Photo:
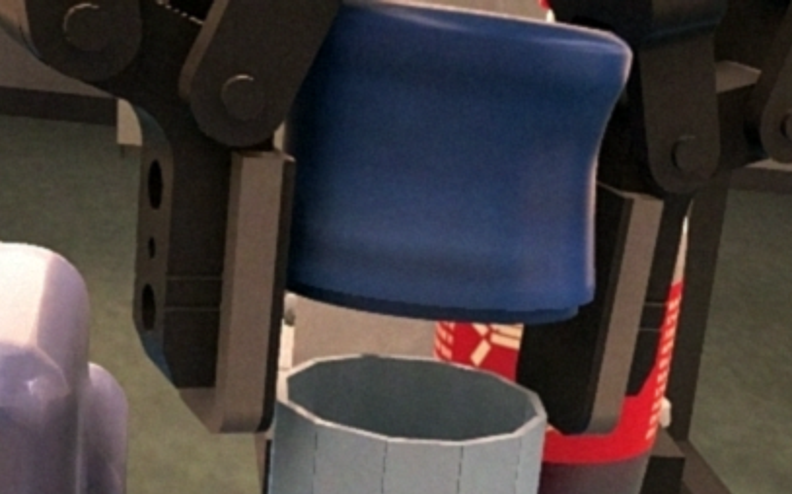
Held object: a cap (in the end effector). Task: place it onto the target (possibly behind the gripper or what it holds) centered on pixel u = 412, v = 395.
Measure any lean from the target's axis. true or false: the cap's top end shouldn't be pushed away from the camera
true

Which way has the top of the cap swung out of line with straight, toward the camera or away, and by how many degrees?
Away from the camera, 6°

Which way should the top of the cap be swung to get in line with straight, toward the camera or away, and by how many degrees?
Toward the camera, 6°

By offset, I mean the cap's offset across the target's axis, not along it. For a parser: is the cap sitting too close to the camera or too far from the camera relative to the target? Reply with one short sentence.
It is too close to the camera.

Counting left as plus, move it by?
1.0 mm

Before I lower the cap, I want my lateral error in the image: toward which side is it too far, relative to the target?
The right.
